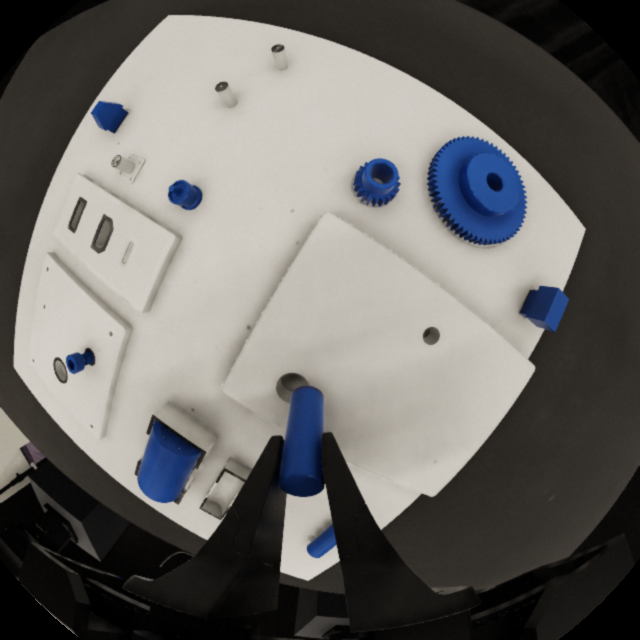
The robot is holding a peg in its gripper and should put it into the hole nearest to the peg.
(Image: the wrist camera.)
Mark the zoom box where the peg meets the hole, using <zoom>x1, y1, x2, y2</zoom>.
<zoom>250, 350, 400, 500</zoom>
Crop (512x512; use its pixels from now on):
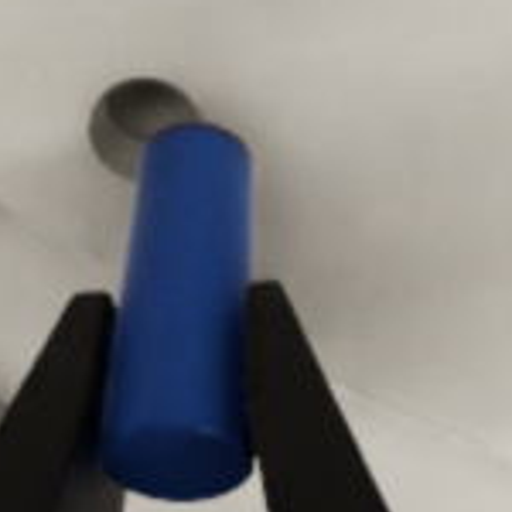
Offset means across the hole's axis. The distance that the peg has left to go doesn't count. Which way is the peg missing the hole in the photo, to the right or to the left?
It's missing it to the right.
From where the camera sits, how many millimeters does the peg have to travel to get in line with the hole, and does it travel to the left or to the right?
8.1 mm, to the left
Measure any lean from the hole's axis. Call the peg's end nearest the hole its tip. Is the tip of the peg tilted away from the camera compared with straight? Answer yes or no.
no
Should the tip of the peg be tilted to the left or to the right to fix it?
The tip should be tilted to the right.
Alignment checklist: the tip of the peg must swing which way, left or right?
right
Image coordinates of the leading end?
(196, 164)
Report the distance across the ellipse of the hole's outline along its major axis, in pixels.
116 px
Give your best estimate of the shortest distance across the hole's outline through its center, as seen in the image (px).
102 px
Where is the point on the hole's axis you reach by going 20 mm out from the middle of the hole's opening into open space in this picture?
(125, 194)
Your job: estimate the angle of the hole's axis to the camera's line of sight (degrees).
25°
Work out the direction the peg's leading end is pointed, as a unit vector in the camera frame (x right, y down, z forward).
[0.01, -0.40, 0.91]
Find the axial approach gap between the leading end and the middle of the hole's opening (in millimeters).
4.6 mm
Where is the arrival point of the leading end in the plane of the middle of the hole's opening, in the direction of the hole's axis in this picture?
(198, 151)
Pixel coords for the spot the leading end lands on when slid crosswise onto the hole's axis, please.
(141, 145)
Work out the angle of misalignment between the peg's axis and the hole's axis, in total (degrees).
15°
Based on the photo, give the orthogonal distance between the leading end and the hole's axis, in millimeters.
8.2 mm
